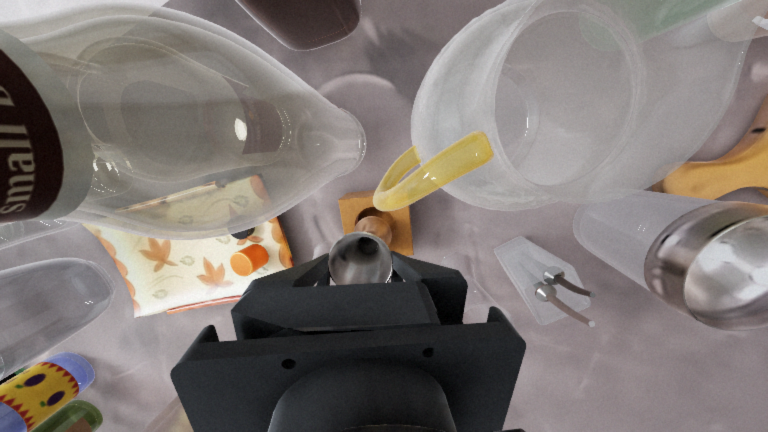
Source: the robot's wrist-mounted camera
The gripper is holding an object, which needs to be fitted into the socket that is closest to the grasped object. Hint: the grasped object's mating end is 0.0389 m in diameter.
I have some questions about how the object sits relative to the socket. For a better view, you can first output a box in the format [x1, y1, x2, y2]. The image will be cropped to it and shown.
[310, 200, 440, 330]
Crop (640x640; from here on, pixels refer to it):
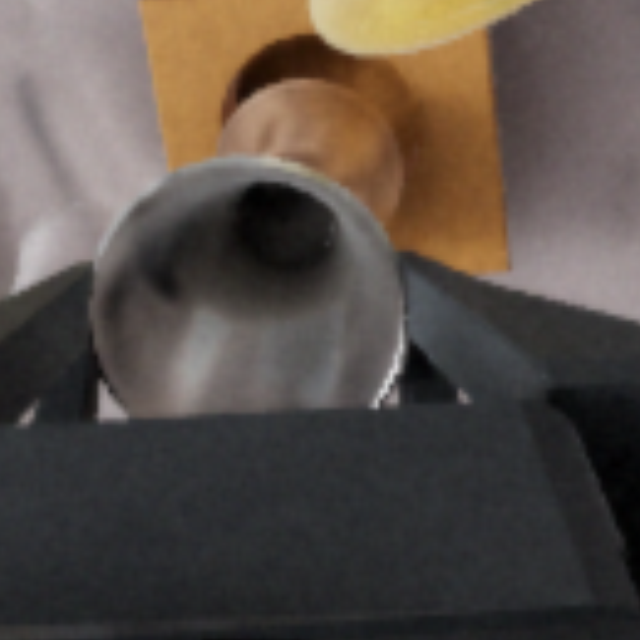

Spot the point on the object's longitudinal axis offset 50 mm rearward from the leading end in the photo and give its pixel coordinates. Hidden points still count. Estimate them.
(280, 237)

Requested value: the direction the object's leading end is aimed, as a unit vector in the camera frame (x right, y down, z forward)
[0.04, -0.14, 0.99]

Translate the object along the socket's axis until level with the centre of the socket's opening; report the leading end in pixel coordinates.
(314, 155)

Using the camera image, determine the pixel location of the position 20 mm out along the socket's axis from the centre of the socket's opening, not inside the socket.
(307, 164)

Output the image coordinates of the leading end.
(308, 172)

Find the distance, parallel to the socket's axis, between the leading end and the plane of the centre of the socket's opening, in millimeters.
Can't tell exactly from this far: probably 0 to 26 mm. A closer look would settle it.

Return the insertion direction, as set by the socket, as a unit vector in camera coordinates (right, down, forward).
[0.08, -0.28, 0.96]

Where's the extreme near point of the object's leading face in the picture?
(340, 84)

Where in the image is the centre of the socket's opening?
(319, 131)

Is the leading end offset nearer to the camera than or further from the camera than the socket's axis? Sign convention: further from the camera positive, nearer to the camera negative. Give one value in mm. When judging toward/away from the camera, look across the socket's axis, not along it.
5.6

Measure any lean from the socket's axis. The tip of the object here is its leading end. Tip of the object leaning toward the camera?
No

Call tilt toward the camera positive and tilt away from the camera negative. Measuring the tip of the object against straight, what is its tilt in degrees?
-8.5°
